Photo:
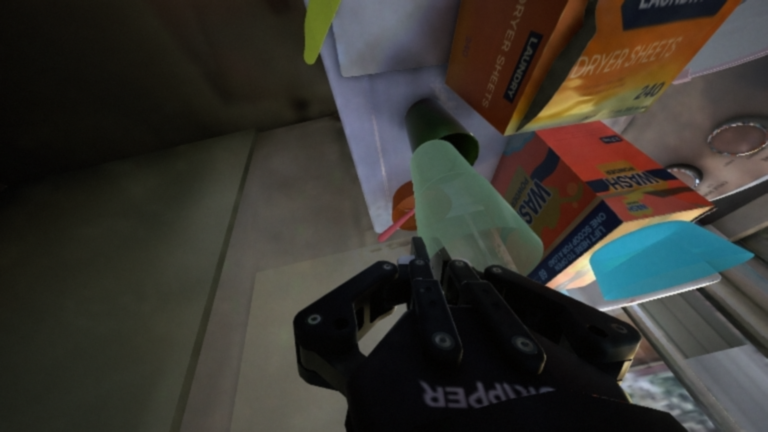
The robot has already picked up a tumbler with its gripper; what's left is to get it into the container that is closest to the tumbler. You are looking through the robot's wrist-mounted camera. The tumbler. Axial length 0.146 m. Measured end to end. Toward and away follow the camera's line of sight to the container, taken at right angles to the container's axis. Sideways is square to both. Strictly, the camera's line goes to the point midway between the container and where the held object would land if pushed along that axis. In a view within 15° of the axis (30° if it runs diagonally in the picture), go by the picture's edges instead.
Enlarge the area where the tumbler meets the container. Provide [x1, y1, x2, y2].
[290, 110, 580, 400]
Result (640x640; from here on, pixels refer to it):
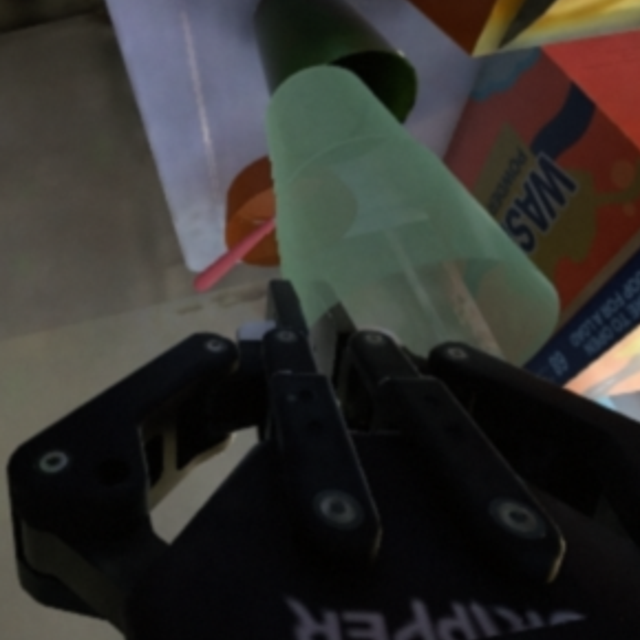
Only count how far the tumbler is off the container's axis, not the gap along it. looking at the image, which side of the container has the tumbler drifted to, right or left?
left
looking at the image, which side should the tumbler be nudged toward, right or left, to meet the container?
right
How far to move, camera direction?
19.7 mm away from the camera.
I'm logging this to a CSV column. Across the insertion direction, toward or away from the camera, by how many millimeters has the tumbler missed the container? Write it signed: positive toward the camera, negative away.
19.7
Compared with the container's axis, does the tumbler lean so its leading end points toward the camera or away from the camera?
away
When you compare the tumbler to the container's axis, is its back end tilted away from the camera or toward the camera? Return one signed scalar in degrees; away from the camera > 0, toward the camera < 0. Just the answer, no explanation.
-12
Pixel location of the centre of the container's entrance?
(347, 112)
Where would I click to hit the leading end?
(315, 112)
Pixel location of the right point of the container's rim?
(414, 75)
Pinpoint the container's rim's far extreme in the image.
(366, 151)
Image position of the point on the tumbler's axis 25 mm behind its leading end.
(327, 138)
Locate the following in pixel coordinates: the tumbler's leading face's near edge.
(293, 72)
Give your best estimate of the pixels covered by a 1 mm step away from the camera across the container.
1.3
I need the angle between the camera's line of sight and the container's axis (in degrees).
46
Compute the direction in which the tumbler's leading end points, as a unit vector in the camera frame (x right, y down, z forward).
[-0.07, -0.67, 0.74]
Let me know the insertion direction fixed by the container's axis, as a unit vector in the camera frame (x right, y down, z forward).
[-0.18, -0.78, 0.60]
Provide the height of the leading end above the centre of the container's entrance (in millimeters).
7.7
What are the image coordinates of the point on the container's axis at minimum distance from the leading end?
(352, 121)
